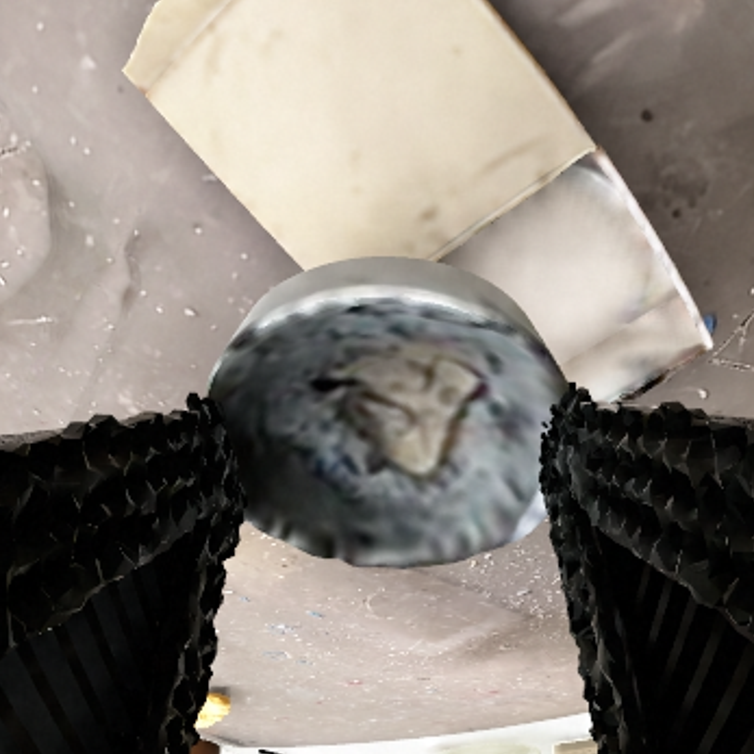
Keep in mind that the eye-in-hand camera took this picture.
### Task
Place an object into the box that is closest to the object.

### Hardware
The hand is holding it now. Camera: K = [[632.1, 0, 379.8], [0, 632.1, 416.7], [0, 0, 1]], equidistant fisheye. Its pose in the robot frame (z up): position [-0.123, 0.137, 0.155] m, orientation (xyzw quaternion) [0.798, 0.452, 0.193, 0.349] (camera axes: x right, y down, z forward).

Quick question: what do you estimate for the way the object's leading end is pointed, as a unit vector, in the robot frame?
[0.10, -0.05, -0.99]
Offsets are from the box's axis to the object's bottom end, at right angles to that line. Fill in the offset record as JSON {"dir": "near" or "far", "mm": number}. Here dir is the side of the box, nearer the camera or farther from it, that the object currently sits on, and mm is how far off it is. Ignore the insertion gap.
{"dir": "near", "mm": 12.8}
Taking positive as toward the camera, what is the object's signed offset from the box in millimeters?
+12.8 mm
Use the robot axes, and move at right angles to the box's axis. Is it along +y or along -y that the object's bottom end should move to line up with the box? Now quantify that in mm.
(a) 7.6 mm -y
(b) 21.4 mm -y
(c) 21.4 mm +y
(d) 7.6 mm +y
c
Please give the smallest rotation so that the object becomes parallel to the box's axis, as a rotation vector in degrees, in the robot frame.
[3, 6, 0]
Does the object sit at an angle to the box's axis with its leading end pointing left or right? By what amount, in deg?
0.9° left
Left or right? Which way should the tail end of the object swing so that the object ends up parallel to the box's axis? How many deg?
0.9° left
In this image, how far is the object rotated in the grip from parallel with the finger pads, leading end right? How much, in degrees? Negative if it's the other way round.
0.3
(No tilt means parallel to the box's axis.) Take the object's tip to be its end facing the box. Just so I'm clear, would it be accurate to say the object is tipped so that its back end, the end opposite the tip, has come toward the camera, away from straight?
Yes
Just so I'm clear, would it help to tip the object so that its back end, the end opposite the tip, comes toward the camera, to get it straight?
No
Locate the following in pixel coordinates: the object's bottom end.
(394, 394)
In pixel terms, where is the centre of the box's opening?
(548, 328)
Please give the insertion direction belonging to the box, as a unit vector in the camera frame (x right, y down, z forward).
[0.01, -0.73, 0.68]
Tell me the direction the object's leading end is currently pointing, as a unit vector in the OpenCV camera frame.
[0.02, -0.65, 0.76]
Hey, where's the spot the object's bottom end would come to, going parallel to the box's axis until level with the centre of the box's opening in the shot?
(393, 296)
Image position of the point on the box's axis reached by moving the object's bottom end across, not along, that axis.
(574, 425)
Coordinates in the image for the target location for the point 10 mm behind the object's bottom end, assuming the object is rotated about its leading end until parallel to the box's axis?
(395, 446)
